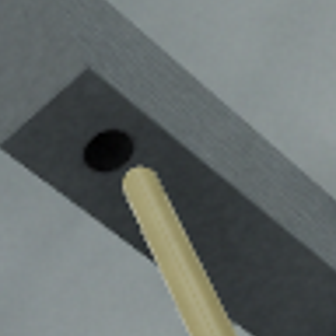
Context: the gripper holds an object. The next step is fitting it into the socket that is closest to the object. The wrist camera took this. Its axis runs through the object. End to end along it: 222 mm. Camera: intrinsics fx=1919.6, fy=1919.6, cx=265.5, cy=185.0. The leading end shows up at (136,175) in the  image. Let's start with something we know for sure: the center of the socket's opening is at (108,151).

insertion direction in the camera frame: [-0.34, -0.61, 0.72]
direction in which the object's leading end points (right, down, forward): [-0.37, -0.68, 0.64]
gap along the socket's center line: 12.2 mm
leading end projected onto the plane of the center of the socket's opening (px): (105,112)

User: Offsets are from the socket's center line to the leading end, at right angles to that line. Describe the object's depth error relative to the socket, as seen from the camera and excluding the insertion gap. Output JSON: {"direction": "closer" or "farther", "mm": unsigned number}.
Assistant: {"direction": "closer", "mm": 5.6}

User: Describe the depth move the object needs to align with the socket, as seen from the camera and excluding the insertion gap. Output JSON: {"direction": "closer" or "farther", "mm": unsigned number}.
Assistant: {"direction": "farther", "mm": 5.6}

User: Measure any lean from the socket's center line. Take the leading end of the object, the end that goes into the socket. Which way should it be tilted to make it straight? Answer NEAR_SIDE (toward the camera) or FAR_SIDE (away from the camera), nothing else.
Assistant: FAR_SIDE
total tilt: 6.4 degrees
